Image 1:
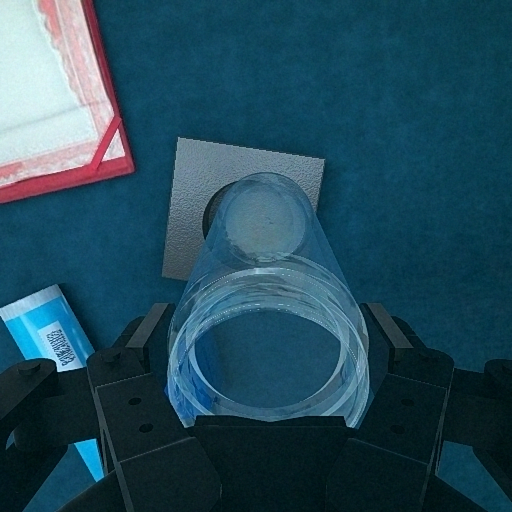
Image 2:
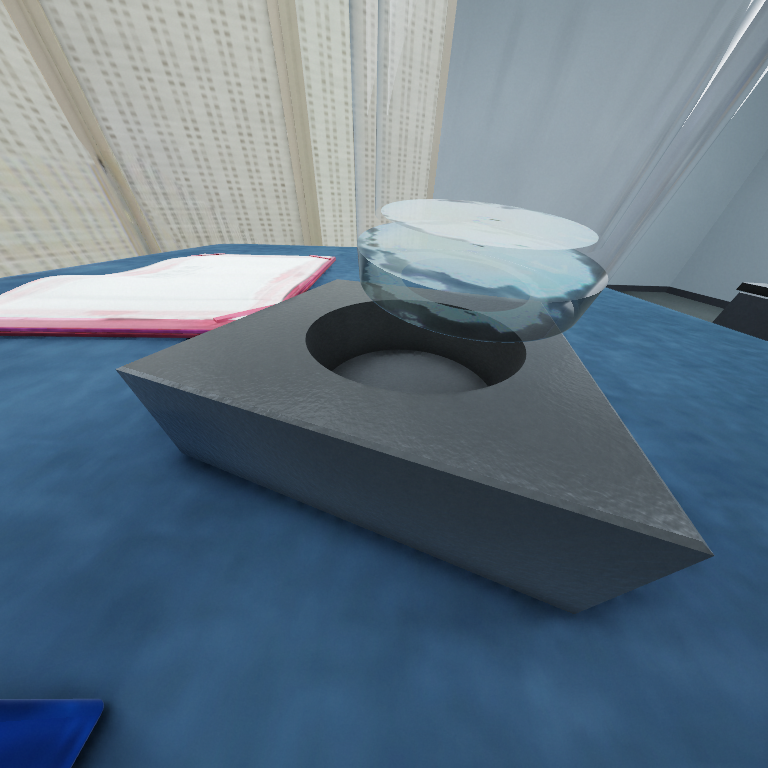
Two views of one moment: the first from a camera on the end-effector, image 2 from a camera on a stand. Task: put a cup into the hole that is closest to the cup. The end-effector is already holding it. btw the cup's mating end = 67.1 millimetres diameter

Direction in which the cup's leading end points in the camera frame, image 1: [0.01, -0.35, 0.94]
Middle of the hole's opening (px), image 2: (412, 329)
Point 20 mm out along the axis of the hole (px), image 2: (418, 264)

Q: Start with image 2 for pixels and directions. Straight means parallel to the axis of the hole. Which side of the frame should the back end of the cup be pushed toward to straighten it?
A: Left
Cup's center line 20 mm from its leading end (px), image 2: (485, 204)

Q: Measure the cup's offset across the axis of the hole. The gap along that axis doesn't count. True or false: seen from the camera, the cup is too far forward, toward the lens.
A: False

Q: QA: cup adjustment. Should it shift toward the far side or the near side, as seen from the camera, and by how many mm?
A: Near side, 9 mm
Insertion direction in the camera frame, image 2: [-0.02, 0.81, 0.59]

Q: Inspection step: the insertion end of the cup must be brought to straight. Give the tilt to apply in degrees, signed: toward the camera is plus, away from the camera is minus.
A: 10°

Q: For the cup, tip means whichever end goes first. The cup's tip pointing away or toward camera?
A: away
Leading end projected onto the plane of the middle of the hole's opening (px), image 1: (266, 216)
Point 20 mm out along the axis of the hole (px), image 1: (245, 230)

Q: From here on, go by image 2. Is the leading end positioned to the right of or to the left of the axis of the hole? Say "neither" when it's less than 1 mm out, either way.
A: Right

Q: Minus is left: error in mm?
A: 14 mm
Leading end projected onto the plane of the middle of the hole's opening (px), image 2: (453, 324)
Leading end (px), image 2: (462, 282)
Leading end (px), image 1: (265, 218)
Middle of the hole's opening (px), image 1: (247, 226)
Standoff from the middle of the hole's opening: 14 mm
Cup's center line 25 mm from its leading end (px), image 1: (265, 228)

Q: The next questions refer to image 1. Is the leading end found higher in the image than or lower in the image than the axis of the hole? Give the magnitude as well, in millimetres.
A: 8 mm higher

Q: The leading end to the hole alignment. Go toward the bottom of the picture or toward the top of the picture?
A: Down

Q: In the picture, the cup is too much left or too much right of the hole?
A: Too much right

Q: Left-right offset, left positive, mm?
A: -14 mm
